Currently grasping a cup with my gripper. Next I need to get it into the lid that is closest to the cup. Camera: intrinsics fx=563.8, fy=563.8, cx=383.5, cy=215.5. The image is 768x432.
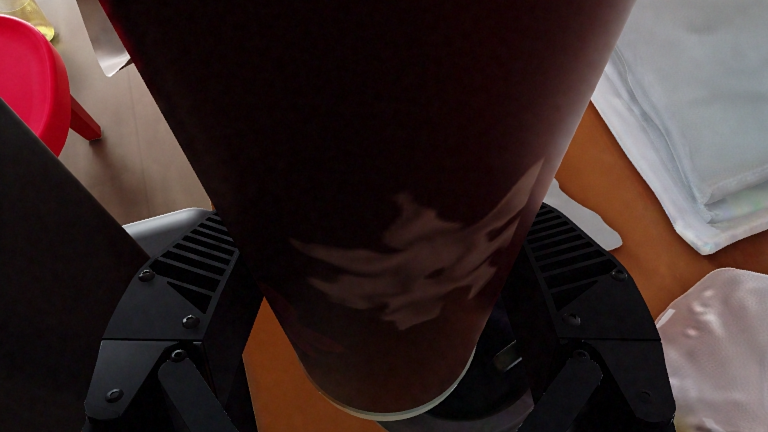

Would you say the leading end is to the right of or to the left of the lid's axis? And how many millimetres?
24.6 mm left

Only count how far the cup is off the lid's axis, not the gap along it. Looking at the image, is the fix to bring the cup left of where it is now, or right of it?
The fix is to bring it right.

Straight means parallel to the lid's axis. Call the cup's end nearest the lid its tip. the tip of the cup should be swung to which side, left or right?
left

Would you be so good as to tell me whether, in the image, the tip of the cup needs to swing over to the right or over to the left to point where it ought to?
It needs to swing 4° over to the left.

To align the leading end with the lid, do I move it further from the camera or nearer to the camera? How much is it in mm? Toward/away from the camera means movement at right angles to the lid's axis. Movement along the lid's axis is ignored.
11.9 mm further

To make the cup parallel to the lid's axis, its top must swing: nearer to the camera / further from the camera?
nearer

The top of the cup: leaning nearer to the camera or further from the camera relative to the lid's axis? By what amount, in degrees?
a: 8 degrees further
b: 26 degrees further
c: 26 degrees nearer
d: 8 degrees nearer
a

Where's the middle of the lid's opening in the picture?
(453, 325)

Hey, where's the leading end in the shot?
(385, 333)

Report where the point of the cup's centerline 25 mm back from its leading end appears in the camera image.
(384, 303)

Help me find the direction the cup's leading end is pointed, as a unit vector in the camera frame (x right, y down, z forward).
[0.02, 0.58, 0.81]

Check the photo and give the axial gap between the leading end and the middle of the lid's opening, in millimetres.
7.3

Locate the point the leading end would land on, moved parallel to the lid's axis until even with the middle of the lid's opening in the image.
(385, 338)
